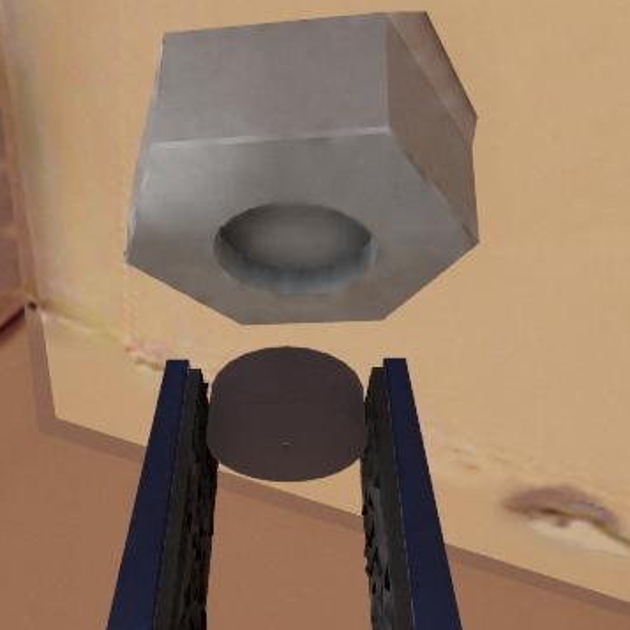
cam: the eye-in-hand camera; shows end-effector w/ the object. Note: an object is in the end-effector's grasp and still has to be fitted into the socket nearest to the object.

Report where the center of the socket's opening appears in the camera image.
x=295, y=254
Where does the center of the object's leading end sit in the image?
x=287, y=394
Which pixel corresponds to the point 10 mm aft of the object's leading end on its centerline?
x=287, y=441
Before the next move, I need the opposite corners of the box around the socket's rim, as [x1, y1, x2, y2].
[213, 202, 376, 295]
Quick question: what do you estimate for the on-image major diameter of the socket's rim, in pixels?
164 px
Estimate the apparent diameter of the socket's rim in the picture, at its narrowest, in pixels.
92 px
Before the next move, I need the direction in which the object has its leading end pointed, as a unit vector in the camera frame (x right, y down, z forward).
[-0.01, -0.83, 0.56]
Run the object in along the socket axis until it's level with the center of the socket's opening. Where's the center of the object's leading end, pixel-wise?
x=291, y=253
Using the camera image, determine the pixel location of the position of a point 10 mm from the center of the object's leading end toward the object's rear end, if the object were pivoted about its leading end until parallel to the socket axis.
x=286, y=447
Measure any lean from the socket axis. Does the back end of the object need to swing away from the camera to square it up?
Yes
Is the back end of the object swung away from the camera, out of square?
No
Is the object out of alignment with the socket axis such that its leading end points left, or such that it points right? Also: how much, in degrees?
Left, 1°
